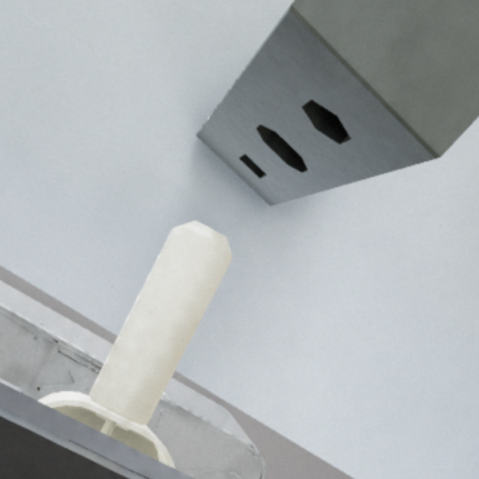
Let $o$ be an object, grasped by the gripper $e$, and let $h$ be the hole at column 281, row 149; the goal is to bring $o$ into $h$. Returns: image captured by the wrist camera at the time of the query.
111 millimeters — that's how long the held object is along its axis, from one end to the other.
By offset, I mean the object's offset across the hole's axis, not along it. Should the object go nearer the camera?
No

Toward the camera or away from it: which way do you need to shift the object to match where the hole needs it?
Away

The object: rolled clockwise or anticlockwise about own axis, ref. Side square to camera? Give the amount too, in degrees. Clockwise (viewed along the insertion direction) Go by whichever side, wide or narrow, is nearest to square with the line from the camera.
8° clockwise

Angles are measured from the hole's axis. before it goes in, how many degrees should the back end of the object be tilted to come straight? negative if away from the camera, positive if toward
-6°

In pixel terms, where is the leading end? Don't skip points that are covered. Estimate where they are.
(208, 230)

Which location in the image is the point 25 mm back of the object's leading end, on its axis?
(164, 317)

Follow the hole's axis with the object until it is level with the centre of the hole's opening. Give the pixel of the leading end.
(293, 132)
